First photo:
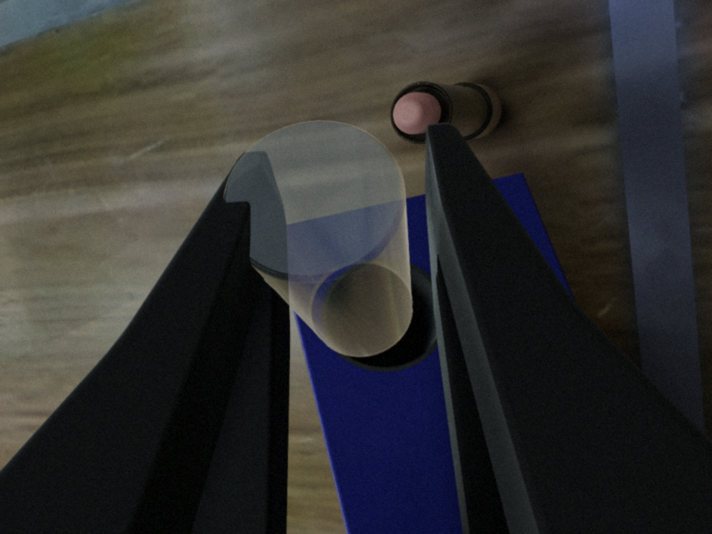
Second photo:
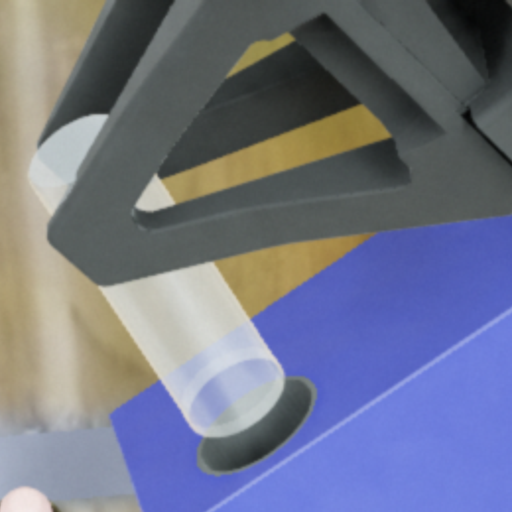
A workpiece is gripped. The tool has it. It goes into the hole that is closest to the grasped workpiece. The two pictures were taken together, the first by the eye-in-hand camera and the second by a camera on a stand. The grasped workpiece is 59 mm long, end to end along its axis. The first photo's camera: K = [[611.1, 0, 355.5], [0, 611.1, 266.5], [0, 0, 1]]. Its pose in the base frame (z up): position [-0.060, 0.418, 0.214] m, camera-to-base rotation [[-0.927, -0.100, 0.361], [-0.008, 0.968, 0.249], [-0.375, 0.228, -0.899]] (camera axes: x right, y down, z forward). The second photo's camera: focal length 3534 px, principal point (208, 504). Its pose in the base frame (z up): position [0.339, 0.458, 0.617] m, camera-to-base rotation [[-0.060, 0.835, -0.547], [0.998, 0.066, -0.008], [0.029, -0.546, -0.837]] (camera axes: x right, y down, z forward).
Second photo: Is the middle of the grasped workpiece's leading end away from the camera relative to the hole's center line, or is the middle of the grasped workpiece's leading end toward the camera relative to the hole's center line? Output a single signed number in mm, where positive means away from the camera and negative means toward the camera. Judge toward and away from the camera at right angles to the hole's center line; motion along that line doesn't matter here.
-5.7

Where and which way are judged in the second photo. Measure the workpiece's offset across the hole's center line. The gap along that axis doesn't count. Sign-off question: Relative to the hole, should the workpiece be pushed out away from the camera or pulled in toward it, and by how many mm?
Out away from the camera, 5.7 mm

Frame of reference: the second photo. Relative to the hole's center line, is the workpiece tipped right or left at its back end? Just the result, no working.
Right

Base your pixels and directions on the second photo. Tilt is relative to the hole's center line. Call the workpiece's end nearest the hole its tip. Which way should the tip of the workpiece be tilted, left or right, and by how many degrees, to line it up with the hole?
Right, 2.5 degrees

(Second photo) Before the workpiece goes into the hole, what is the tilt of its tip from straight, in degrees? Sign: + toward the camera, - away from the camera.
-8.4°
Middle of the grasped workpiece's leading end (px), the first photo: (361, 309)
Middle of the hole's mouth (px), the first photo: (384, 313)
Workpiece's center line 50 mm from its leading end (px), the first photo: (329, 222)
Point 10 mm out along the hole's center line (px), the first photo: (388, 298)
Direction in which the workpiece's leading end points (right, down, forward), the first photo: [0.09, 0.27, 0.96]
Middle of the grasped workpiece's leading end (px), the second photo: (236, 397)
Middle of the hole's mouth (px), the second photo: (256, 425)
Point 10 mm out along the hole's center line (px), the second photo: (226, 384)
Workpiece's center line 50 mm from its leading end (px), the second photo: (100, 189)
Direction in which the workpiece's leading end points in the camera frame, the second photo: [0.46, 0.69, 0.56]
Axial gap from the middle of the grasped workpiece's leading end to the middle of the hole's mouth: 9.3 mm
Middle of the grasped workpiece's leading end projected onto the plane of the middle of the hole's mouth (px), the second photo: (264, 436)
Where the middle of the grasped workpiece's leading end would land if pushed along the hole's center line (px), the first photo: (359, 322)

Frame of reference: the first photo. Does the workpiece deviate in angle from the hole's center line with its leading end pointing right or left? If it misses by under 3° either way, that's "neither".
Right

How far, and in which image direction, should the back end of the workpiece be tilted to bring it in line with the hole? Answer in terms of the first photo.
5.7° to the right
